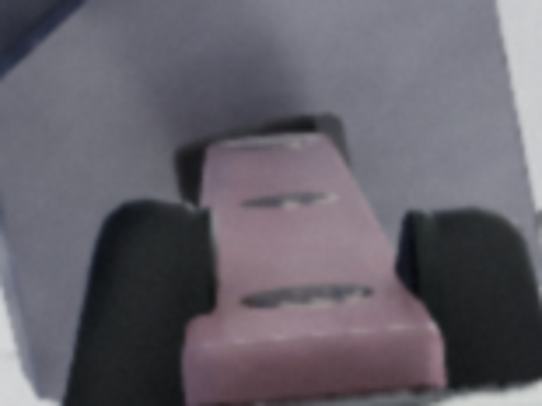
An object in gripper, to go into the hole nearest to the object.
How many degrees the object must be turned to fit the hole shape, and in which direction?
7° counterclockwise
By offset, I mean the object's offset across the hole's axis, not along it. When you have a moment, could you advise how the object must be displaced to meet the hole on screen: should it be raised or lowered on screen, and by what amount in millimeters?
Lowered, 2 mm
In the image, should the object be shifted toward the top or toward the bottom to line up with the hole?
Toward the bottom
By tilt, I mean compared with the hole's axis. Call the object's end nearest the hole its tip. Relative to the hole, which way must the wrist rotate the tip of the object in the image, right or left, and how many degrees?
Left, 10 degrees
